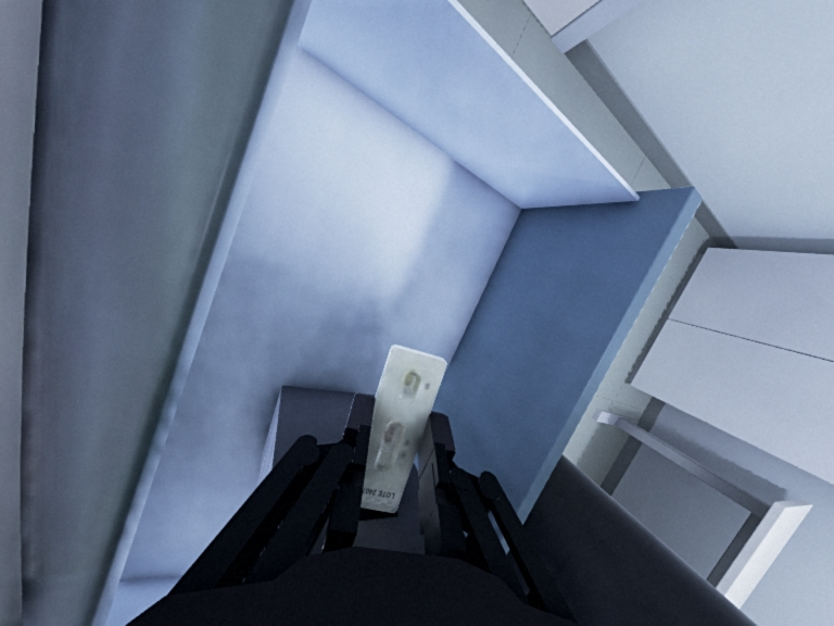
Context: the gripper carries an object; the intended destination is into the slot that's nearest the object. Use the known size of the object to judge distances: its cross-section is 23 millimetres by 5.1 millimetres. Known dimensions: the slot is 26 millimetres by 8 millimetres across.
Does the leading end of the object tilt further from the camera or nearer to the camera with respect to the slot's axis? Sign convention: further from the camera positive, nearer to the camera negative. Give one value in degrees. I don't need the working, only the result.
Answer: -4

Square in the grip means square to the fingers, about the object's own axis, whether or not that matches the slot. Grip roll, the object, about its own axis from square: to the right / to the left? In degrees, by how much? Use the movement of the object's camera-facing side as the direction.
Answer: 0°

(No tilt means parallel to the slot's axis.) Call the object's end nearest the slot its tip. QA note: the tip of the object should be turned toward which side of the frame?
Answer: Left

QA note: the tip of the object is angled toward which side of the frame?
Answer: Right

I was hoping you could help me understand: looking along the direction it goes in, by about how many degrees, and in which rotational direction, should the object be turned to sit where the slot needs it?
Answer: 17° counterclockwise

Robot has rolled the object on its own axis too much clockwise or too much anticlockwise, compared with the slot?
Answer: clockwise
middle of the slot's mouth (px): (368, 510)
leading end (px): (369, 504)
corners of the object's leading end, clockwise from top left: (343, 495), (395, 504), (395, 514), (341, 505)
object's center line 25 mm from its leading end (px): (387, 451)
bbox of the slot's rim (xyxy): [336, 499, 399, 523]
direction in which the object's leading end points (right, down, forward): [-0.31, 0.95, 0.10]
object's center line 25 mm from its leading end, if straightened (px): (388, 454)
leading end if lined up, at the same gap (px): (370, 505)
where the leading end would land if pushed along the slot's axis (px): (367, 510)
